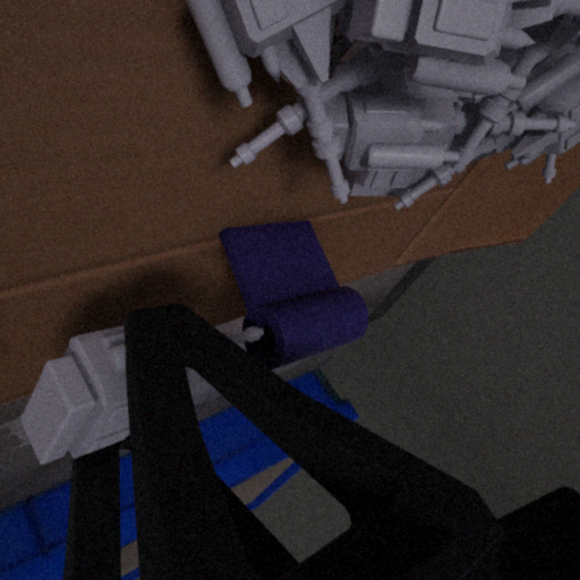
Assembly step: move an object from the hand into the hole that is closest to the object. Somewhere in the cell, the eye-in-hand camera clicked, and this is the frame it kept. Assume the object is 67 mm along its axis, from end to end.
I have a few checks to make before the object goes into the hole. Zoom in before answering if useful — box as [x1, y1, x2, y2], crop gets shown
[190, 280, 310, 400]
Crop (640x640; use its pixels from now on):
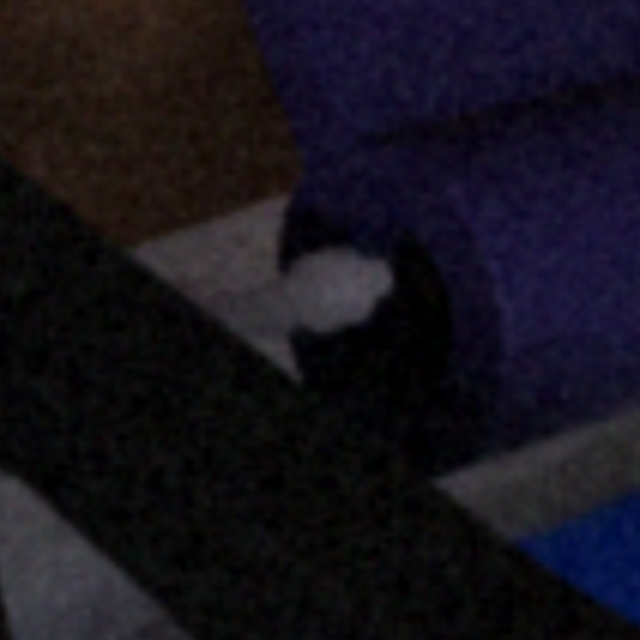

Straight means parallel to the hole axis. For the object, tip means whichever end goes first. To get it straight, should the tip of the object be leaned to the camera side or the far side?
Lean it 5° to the camera side.

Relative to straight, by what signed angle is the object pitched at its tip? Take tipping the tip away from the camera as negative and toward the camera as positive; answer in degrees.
-5°

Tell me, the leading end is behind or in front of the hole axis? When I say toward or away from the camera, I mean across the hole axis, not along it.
in front

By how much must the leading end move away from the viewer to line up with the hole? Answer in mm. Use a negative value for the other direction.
2.7

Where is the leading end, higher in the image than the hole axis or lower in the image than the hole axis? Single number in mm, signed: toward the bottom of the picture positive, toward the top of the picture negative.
-2.0

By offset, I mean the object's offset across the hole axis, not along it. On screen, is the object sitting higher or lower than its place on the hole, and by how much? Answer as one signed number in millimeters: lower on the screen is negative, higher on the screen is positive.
+2.0 mm

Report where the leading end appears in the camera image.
[378, 276]

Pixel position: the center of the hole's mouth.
[385, 310]

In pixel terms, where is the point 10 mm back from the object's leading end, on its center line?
[247, 313]

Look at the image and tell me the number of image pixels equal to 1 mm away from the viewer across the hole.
10.9

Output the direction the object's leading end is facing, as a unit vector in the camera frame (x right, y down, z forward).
[0.66, -0.14, 0.74]

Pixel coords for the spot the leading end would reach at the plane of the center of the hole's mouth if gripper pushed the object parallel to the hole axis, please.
[404, 268]
